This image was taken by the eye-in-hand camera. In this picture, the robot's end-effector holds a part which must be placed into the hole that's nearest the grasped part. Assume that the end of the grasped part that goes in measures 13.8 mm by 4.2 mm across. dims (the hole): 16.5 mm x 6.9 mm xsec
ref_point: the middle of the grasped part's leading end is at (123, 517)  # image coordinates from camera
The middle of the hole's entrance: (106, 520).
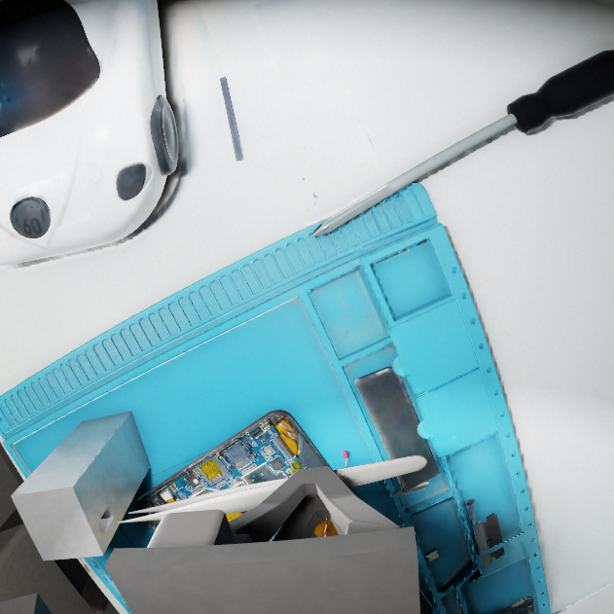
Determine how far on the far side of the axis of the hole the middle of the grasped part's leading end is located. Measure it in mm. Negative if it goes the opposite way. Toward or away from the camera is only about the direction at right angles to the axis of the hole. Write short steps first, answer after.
Leading end at (123, 517), hole at (106, 520)
Gap along the axis ≈ 11.4 mm
Pushed straight in, it lands at (101, 520)
Its miss has a component of 4.5 px towards the camera
Scale that way ≈ 1.0 px/mm
Offset = 4.5 / 1.0 = 4.5 mm
Final answer: -4.5
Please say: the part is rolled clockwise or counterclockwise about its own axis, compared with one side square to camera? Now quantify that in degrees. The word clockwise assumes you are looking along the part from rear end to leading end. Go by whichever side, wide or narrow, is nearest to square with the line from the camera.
15° counterclockwise
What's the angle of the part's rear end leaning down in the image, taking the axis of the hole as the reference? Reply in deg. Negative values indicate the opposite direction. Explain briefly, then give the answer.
Leading end at (123, 517)
50 mm back along its center line: (229, 500)
If it were straight, that would be at (229, 501)
The difference has a component of 1.3 px up in the image
At about 2.34 px/mm, that's 1.3 / 2.34 = 0.6 mm
Its rear end leans asin(0.6 / 50) = 1° that way, so its leading end points down in the image
Final answer: -1
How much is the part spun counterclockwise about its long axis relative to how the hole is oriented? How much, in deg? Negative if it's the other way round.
-15
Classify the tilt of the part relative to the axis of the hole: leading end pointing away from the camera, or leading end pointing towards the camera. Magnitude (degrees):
1° towards
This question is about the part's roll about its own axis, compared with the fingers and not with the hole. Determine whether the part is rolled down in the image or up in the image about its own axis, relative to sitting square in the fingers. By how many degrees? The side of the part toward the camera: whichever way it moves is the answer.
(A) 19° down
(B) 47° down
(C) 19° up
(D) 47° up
C
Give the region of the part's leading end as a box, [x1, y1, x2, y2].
[117, 512, 128, 523]
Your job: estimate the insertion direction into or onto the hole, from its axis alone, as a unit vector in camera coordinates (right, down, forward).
[-0.98, 0.20, 0.10]
